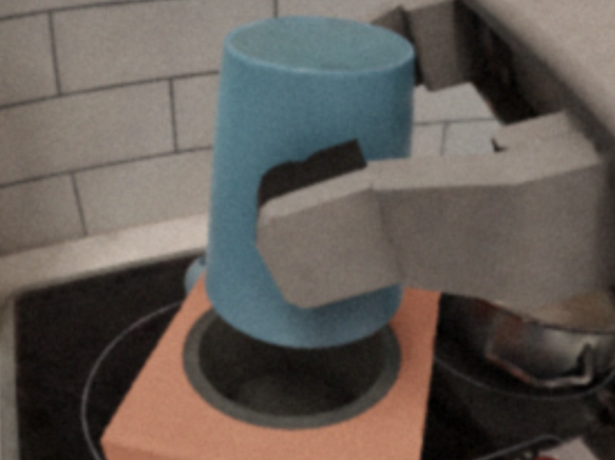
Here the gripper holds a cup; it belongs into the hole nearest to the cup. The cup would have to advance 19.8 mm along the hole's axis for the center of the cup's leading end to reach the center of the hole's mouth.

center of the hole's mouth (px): (291, 347)
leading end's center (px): (304, 277)
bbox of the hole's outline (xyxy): [198, 292, 385, 416]
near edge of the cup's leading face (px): (303, 349)
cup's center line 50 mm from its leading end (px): (318, 51)
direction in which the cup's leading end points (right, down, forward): [-0.06, 0.68, 0.73]
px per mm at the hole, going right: 4.3
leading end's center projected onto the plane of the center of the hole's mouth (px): (302, 348)
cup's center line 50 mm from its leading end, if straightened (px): (312, 44)
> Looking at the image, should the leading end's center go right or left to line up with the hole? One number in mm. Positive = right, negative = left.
-2.5
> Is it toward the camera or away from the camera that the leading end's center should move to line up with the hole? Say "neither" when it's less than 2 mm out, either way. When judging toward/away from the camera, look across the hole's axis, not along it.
neither
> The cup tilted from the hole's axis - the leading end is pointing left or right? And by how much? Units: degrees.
left, 1°
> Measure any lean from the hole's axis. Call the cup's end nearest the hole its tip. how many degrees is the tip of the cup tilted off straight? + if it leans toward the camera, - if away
-5°
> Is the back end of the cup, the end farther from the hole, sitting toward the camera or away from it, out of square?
Toward the camera
